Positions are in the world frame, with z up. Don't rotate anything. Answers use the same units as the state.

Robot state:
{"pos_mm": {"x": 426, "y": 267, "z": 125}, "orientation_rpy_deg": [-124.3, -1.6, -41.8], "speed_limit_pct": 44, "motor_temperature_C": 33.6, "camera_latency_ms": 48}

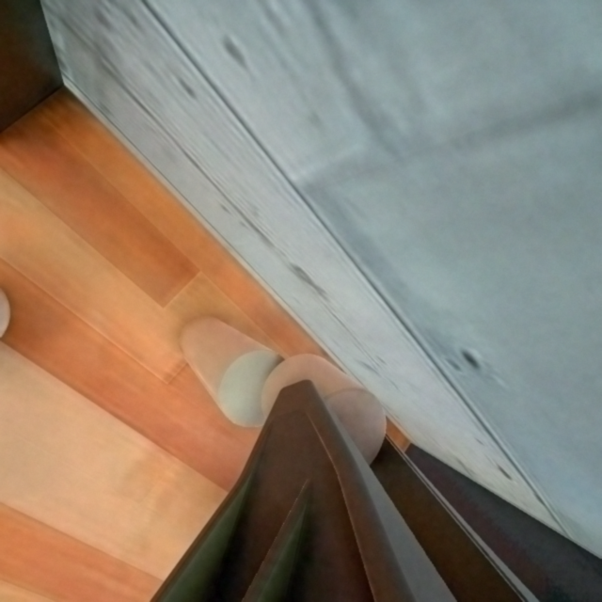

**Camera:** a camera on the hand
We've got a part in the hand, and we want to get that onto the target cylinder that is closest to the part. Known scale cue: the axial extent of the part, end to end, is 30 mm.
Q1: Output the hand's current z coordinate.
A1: 125
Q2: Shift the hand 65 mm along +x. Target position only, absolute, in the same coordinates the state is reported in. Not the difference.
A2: {"x": 491, "y": 267, "z": 125}
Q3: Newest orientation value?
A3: [-124.3, -1.6, -41.8]
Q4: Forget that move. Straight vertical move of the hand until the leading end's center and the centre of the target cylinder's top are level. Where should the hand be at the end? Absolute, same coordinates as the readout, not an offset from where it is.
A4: {"x": 426, "y": 267, "z": 110}
